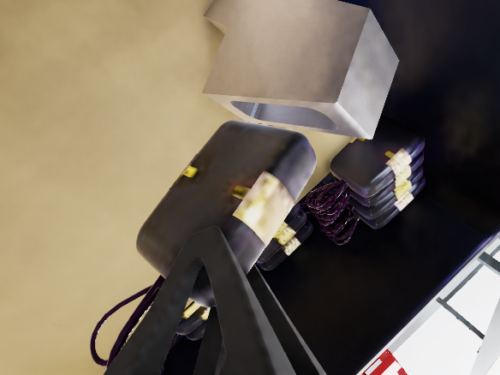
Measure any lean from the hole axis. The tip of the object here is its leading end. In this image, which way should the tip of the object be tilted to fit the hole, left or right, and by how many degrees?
Left, 14 degrees
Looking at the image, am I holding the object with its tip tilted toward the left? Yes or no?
No
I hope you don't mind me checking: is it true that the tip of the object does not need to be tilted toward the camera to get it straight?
No
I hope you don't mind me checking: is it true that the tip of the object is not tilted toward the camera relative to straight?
Yes
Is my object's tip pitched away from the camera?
Yes.
